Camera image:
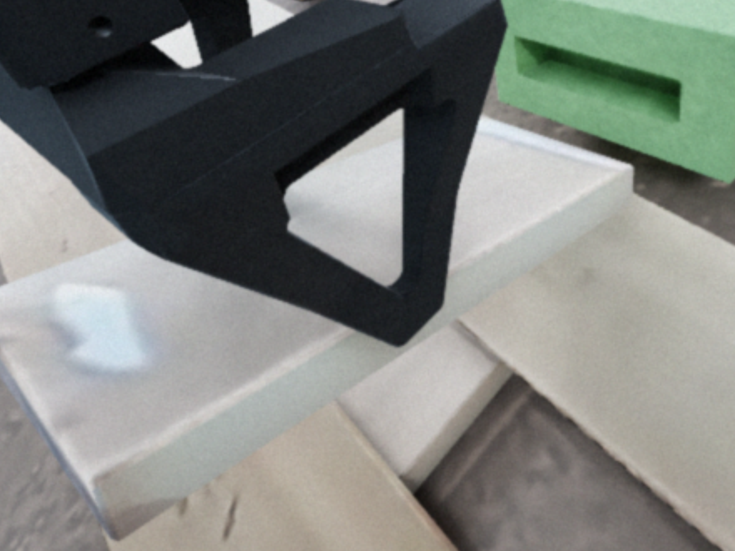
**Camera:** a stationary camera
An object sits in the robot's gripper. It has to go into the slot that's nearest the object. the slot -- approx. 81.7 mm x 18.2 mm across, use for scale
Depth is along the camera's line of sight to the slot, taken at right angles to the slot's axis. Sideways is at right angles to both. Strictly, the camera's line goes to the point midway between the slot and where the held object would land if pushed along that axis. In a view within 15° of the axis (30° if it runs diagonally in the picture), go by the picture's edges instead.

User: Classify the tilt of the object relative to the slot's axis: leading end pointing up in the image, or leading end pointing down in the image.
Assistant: down

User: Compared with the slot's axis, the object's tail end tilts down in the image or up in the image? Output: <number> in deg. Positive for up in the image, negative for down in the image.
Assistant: +5

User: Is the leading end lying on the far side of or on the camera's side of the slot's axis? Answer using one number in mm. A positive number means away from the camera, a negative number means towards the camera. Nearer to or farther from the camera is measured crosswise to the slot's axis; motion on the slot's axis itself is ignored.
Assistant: +8.2

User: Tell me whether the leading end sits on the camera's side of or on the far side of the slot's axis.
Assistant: far side

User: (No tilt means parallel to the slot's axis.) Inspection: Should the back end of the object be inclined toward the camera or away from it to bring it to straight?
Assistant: The back end should be inclined 5° away from the camera.

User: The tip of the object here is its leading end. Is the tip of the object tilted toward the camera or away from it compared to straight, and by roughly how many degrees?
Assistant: Away from the camera, 5°

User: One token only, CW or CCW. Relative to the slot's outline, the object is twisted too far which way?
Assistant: CCW

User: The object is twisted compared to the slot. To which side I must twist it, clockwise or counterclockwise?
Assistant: Clockwise
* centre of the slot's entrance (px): (590, 77)
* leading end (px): (546, 153)
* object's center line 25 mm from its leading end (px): (498, 177)
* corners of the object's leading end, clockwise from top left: (473, 110), (635, 165), (633, 203), (475, 143)
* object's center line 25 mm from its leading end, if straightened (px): (498, 185)
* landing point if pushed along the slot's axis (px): (599, 118)
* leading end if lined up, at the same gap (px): (535, 109)
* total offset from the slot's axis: 17.9 mm
